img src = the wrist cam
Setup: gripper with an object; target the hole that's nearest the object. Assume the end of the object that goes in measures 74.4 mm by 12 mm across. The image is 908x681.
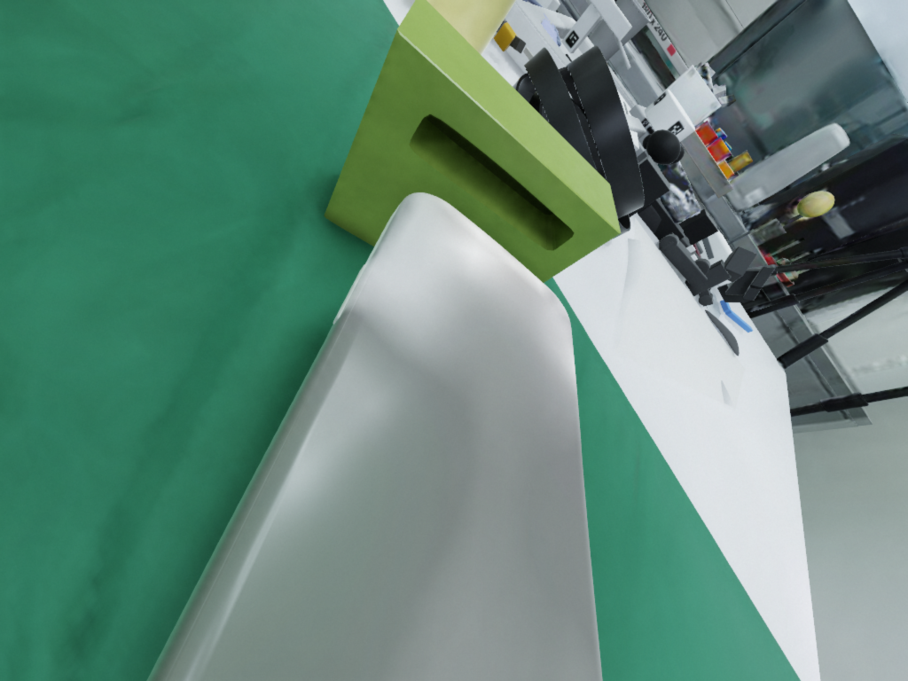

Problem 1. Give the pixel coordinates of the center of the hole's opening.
(500, 193)

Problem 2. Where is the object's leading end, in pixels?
(494, 257)

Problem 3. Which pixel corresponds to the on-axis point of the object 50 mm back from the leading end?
(480, 375)

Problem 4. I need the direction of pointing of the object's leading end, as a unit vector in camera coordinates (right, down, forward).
[0.15, -0.78, 0.61]

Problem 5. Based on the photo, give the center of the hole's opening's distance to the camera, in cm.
14.3 cm

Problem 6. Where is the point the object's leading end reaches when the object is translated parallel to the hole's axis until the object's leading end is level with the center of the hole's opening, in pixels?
(498, 197)

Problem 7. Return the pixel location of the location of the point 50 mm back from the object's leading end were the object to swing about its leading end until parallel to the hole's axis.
(484, 386)

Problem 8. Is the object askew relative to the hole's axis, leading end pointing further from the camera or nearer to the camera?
further

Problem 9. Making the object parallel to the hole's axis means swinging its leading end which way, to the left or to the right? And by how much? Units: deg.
left, 1°

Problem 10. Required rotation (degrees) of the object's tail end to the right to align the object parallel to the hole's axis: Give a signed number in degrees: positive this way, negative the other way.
1

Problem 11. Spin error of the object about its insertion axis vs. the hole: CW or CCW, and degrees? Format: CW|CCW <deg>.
CW 2

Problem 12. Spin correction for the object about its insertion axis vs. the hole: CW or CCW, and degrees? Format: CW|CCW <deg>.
CCW 2

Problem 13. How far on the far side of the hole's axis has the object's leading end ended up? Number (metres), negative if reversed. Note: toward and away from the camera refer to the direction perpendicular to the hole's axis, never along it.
0.002
